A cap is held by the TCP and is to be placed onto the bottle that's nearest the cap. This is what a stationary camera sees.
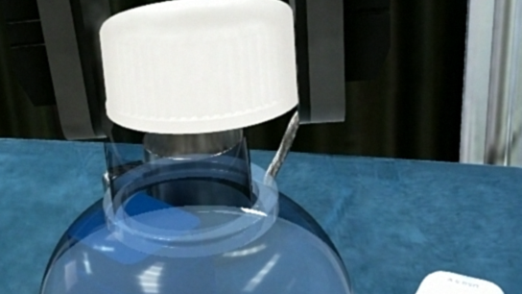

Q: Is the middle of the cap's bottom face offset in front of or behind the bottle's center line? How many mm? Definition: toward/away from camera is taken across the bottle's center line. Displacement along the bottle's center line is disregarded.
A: In front, 4.5 mm
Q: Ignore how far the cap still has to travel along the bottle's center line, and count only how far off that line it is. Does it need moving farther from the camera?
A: Yes.
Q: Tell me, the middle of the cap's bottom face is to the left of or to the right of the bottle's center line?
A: Right
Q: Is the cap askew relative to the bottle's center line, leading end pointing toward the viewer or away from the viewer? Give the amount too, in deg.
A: Toward, 6°
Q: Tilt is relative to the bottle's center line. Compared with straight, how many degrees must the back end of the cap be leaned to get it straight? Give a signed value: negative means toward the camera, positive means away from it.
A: -6°
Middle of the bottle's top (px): (189, 192)
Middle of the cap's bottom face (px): (201, 101)
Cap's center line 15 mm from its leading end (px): (194, 12)
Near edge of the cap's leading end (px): (206, 133)
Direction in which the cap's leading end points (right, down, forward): [0.12, 0.95, 0.29]
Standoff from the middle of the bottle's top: 19.5 mm
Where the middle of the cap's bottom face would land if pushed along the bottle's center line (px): (210, 203)
